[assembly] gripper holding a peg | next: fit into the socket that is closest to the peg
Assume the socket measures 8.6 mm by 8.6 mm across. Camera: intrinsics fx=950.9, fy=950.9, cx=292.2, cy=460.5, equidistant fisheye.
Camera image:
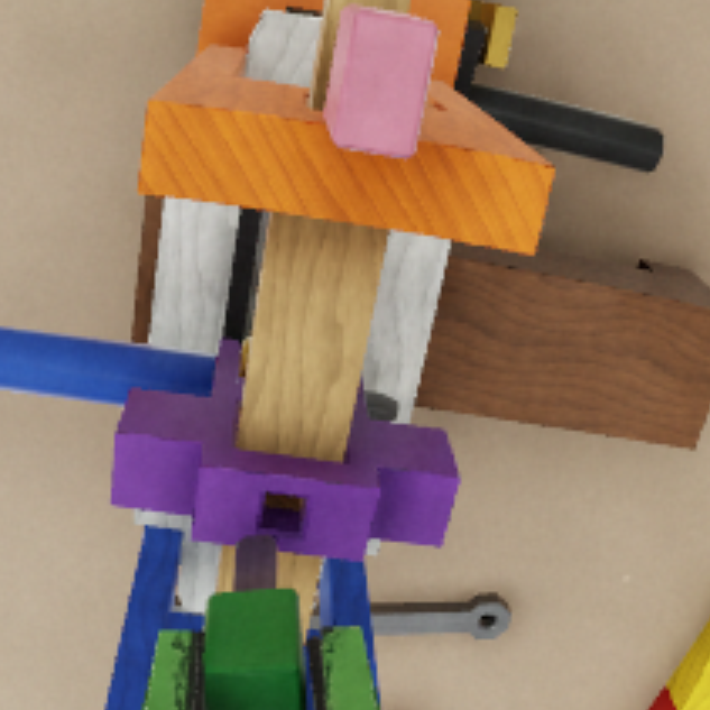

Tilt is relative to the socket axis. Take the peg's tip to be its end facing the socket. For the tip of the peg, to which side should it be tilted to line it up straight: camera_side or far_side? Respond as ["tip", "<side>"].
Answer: ["tip", "camera_side"]
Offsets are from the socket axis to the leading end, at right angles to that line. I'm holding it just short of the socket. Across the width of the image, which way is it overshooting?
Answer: To the left.
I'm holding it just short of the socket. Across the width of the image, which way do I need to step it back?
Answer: To the right.
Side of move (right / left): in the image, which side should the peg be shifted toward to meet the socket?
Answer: Right
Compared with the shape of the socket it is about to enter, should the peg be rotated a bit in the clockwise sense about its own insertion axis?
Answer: Yes
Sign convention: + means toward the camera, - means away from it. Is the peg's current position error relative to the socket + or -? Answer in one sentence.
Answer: The error is -.
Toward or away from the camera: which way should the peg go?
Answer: Toward the camera
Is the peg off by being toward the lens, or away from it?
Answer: Away from the lens, 7 mm.
